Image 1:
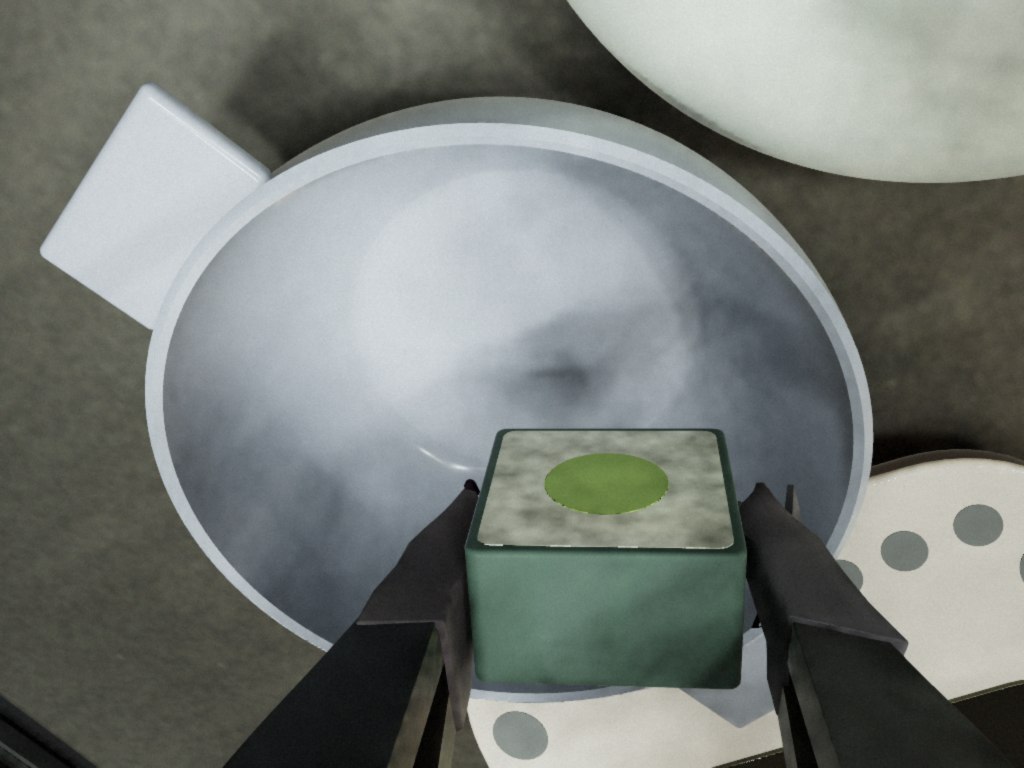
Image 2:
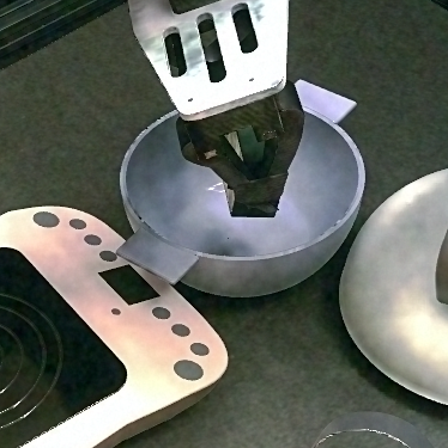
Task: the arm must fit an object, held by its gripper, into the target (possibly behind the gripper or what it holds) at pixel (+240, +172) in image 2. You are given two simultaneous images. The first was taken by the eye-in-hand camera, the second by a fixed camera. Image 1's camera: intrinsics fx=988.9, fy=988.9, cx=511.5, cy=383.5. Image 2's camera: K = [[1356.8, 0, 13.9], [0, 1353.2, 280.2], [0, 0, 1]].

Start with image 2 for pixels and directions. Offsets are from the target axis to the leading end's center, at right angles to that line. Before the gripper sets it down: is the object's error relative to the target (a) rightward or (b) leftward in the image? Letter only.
a

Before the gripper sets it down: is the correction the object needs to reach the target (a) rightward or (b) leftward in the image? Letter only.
b

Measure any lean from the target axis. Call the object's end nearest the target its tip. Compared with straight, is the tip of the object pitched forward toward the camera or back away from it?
The tip is pitched forward toward the camera.

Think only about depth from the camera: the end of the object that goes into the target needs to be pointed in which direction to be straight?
Away from the camera

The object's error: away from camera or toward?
Toward the camera.

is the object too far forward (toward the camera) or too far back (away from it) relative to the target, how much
too far forward, 18.5 mm

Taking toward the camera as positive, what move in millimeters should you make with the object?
-18.5 mm

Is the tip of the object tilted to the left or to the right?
The tip is tilted to the left.

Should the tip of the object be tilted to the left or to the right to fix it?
The tip should be tilted to the right.
